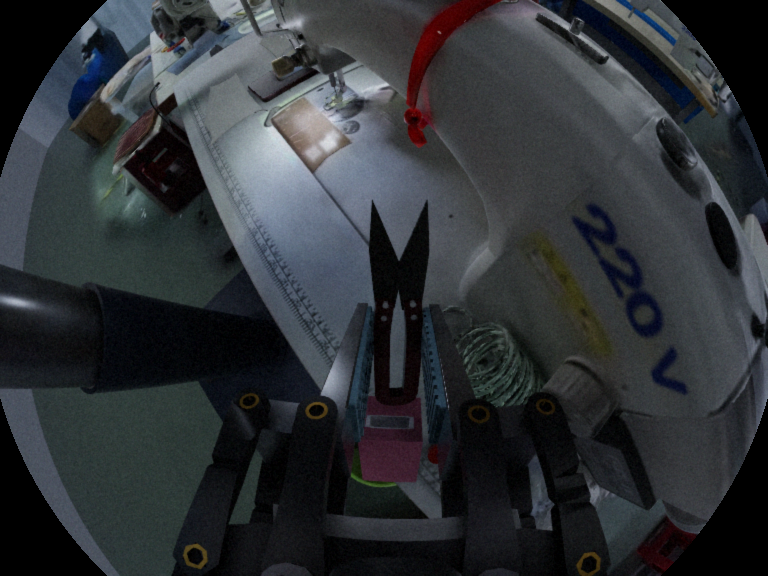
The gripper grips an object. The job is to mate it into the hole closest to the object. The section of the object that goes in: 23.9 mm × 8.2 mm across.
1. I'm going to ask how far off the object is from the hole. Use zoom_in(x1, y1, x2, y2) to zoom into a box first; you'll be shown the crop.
zoom_in(310, 240, 510, 440)
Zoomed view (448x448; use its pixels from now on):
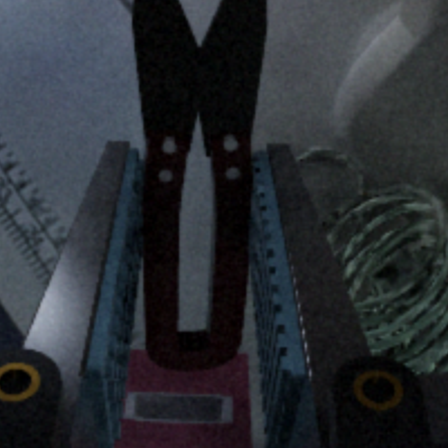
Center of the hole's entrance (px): (178, 407)
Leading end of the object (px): (191, 360)
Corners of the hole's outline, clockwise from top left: (136, 393), (223, 397), (223, 421), (132, 417)
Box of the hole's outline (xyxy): [132, 393, 223, 421]
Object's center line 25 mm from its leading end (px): (194, 291)
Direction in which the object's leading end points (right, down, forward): [0.00, 0.91, 0.42]
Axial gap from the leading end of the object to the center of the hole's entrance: 19.7 mm
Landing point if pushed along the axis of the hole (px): (190, 408)
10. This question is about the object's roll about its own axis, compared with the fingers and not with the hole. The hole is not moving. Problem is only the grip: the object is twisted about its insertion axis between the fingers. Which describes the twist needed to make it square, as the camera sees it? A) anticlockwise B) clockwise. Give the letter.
B
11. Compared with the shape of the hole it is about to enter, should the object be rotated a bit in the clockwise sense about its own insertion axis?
Yes
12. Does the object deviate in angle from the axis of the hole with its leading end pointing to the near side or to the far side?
Far side
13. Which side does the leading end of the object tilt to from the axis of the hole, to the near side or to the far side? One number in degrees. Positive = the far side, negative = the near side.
3
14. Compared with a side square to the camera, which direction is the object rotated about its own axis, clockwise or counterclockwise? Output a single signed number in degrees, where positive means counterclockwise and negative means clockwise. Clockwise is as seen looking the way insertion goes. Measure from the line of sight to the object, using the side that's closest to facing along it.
6
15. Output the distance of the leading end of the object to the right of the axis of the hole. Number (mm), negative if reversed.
3.3
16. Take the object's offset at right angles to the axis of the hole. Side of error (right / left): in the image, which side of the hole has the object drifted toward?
Right
